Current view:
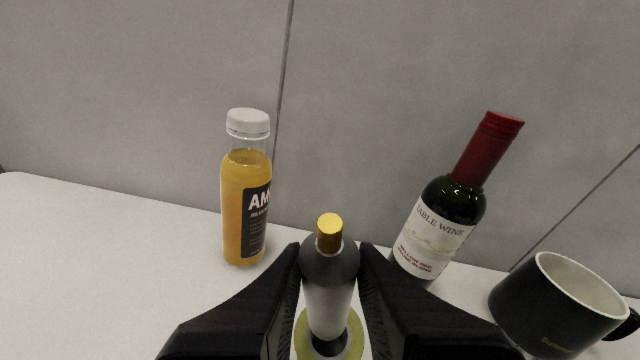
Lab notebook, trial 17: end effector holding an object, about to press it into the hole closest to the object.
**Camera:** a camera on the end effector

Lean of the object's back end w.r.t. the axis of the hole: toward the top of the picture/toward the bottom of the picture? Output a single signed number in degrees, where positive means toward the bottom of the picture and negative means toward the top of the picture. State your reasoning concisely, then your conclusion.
Leading end at x=327, y=318
50 mm back along its center line: x=327, y=294
If it were straight, that would be at x=329, y=294
The difference has a component of 0.3 px toward the top of the picture
At about 1.77 px/mm, that's 0.3 / 1.77 = 0.2 mm
Its back end leans asin(0.2 / 50) = 0° that way
=> 0
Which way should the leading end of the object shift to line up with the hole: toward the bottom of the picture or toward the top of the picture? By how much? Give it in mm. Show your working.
Leading end at x=327, y=318, hole at x=329, y=334
Gap along the axis ≈ 14.7 mm
Pushed straight in, it lands at x=326, y=324
Its miss has a component of 10.2 px toward the top of the picture
Scale that way ≈ 1.48 px/mm
Offset = 10.2 / 1.48 = 6.9 mm
=> 6.9 mm down
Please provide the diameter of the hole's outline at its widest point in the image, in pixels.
44
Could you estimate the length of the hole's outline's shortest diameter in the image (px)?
37
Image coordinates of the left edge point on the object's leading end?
x=308, y=318
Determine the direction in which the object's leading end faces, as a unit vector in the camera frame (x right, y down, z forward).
[0.01, 0.71, 0.70]
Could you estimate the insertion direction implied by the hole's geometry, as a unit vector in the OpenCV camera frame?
[0.00, 0.71, 0.71]
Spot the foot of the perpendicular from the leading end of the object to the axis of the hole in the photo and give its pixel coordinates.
x=329, y=329
